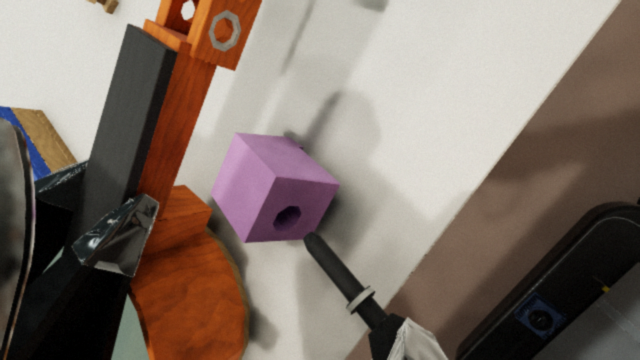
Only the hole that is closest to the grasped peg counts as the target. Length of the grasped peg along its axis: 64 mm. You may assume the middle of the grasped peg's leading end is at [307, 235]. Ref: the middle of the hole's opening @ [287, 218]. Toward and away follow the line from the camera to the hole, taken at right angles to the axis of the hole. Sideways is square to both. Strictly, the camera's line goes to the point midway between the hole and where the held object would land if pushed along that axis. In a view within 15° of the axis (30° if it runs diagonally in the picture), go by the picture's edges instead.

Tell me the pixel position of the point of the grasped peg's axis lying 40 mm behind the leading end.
[379, 323]
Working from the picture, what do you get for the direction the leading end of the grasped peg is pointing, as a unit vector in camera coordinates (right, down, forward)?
[-0.62, -0.66, 0.43]
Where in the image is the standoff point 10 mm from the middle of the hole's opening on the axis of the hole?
[300, 234]
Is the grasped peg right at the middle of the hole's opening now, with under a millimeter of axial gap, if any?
no
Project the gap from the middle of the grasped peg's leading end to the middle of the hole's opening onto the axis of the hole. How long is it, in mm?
11.3 mm
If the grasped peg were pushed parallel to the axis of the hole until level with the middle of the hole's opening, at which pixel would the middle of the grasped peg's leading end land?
[292, 218]
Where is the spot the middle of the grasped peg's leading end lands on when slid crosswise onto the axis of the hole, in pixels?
[302, 236]
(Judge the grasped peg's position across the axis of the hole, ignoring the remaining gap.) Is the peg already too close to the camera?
No
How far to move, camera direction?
1.7 mm toward the camera.
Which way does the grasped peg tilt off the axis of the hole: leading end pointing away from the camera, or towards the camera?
towards
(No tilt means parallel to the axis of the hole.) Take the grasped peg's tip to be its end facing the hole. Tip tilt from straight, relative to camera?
13° toward the camera.
